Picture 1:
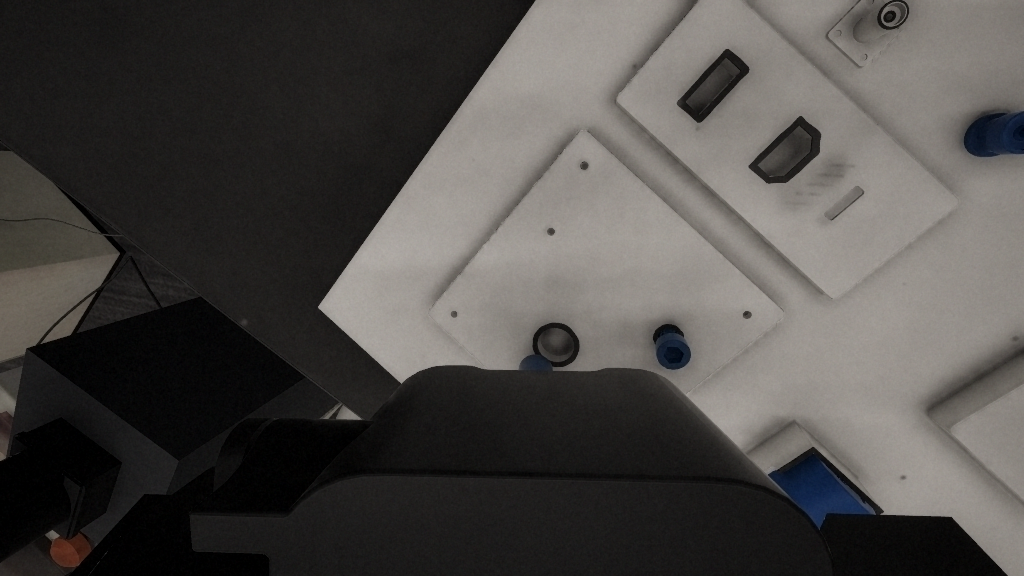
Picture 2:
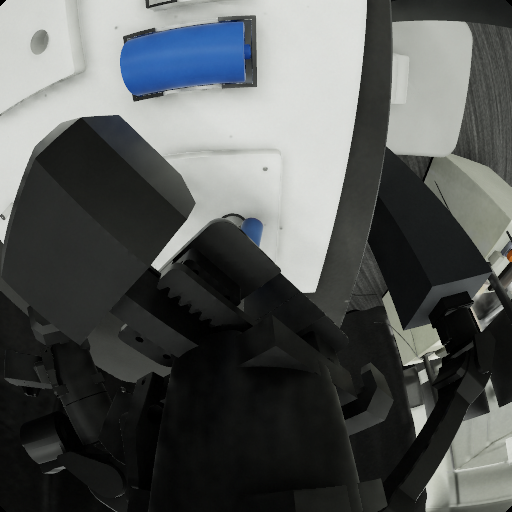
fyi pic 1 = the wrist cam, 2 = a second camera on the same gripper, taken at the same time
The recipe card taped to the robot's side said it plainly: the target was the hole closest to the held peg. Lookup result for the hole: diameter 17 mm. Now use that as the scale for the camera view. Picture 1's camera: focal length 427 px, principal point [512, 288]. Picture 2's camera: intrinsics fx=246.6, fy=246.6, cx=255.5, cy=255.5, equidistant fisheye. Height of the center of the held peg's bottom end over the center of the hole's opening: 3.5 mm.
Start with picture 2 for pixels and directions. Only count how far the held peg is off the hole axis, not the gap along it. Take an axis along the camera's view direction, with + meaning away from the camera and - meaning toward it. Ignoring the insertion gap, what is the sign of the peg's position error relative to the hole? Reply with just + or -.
-

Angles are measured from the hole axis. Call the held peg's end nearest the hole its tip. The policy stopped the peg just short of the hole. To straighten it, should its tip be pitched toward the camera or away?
Its tip should be pitched toward the camera.

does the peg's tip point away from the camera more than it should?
yes
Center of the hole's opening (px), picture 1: [555, 345]
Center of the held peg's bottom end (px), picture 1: [535, 370]
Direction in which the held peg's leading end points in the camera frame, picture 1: [0.06, -0.18, 0.98]
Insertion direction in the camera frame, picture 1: [0.23, -0.25, 0.94]
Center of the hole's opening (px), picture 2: [233, 225]
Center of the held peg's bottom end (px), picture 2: [252, 226]
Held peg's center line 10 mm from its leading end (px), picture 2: [250, 234]
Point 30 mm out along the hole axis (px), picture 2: [231, 254]
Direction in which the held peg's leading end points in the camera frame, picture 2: [0.15, -0.67, 0.73]
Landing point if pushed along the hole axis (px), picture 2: [252, 223]
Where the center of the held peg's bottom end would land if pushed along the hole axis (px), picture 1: [536, 367]

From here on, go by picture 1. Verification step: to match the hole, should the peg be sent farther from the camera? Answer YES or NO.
NO

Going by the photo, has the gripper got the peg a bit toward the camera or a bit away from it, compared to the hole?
A bit away from the camera, 13.8 mm.
